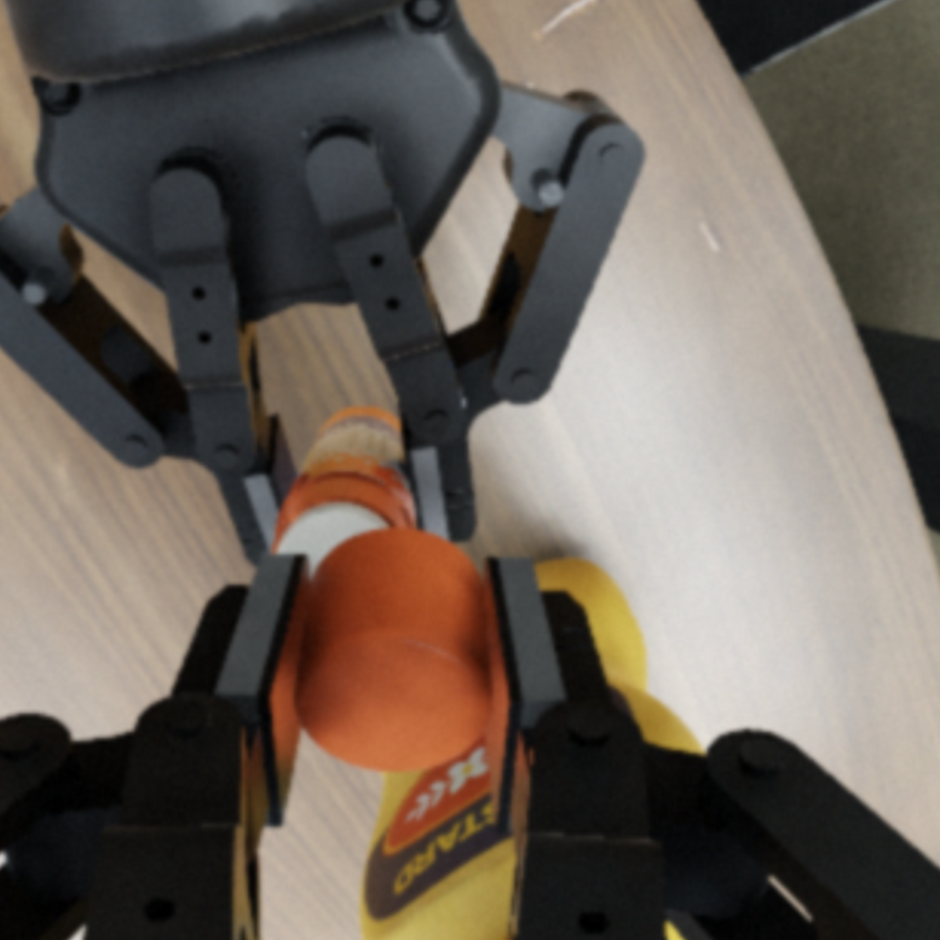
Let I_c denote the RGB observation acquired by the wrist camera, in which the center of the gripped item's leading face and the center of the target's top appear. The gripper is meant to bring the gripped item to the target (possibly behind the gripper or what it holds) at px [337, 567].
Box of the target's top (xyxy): [275, 506, 401, 626]
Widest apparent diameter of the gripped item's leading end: 175 px
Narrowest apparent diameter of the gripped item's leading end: 137 px
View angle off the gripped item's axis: 38.1°
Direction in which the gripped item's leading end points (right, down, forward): [0.04, -0.50, 0.87]
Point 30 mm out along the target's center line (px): (320, 635)
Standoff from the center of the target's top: 20 mm
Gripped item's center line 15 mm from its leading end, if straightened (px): (394, 638)
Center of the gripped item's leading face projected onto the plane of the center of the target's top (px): (399, 559)

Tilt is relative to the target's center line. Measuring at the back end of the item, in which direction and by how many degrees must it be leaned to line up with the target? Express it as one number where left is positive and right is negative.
+2.8°

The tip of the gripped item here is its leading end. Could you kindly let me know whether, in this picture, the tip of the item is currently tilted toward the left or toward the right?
The tip is tilted toward the left.

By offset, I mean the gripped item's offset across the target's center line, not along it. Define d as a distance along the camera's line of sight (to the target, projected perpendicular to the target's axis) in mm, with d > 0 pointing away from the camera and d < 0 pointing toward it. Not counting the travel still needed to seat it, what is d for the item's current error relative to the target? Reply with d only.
-3

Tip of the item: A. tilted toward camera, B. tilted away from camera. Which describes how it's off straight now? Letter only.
A
